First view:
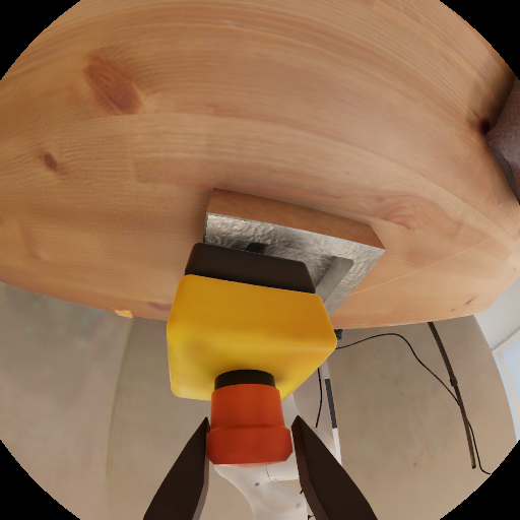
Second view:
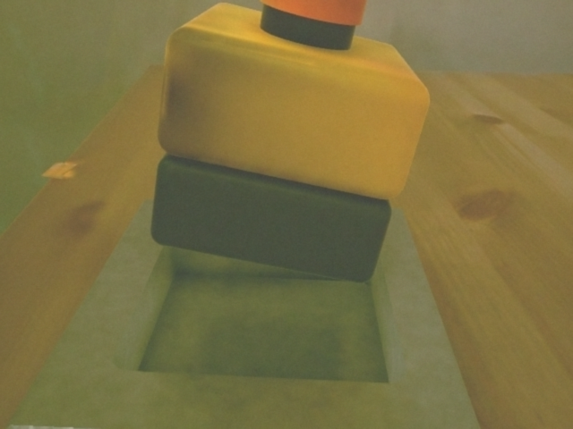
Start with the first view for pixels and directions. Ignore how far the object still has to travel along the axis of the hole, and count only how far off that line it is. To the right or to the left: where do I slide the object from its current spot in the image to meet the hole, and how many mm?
To the right, 33.9 mm

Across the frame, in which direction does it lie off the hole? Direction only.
left

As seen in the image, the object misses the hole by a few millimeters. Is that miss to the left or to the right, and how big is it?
To the left, 33.9 mm

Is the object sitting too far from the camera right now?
No

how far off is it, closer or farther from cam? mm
closer, 10.0 mm

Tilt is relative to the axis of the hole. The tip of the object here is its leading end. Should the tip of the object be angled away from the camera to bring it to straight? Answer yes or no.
no
